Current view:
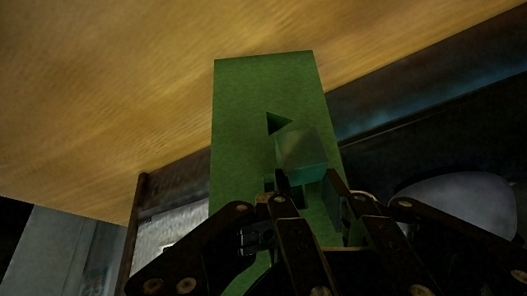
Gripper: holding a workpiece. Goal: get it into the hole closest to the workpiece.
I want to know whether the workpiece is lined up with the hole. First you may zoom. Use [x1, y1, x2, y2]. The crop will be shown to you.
[220, 120, 330, 230]
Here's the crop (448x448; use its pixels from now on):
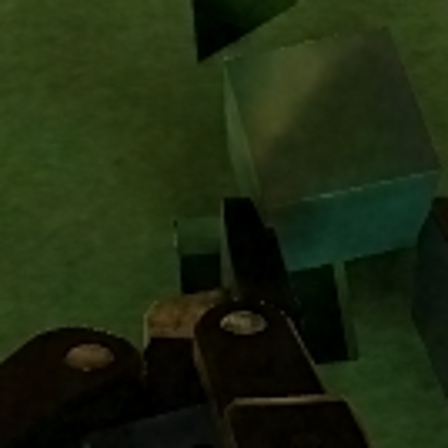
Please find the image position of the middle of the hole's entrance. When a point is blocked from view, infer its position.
(262, 287)
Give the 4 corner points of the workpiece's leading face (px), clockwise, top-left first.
(225, 141), (371, 110), (419, 244), (263, 279)
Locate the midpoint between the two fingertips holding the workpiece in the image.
(337, 255)
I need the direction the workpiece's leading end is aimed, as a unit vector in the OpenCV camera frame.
[0.05, 0.51, 0.86]
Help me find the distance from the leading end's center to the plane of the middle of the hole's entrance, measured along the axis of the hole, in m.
0.011 m
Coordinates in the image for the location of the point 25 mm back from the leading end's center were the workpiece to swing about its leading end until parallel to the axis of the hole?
(327, 109)
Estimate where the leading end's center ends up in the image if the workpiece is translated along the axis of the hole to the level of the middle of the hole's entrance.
(316, 221)
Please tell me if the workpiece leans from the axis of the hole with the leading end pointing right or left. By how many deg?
left, 1°
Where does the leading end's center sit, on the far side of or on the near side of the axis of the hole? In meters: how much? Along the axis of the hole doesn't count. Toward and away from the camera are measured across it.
far side, 0.013 m
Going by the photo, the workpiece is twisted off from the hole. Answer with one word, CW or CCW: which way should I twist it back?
CW
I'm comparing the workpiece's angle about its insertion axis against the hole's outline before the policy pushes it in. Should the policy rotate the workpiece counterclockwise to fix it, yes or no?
No.
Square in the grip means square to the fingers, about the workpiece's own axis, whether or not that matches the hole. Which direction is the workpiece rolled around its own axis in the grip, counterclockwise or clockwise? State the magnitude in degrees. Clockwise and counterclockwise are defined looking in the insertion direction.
counterclockwise, 11°
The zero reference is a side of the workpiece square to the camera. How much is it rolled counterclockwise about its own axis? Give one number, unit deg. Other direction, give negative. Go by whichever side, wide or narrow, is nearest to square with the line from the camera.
23
